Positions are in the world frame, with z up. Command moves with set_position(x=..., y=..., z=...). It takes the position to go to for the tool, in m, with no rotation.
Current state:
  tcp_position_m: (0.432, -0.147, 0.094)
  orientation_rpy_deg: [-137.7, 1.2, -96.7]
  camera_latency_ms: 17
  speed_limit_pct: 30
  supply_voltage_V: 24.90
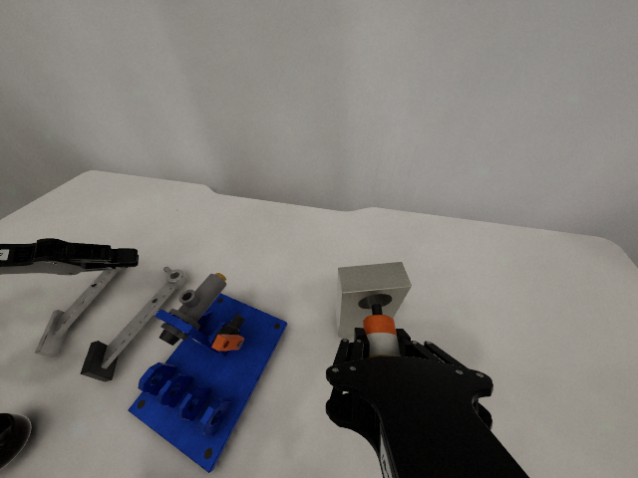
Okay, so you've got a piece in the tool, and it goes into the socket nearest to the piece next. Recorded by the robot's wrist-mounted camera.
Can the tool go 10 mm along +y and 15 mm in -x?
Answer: set_position(x=0.417, y=-0.137, z=0.094)
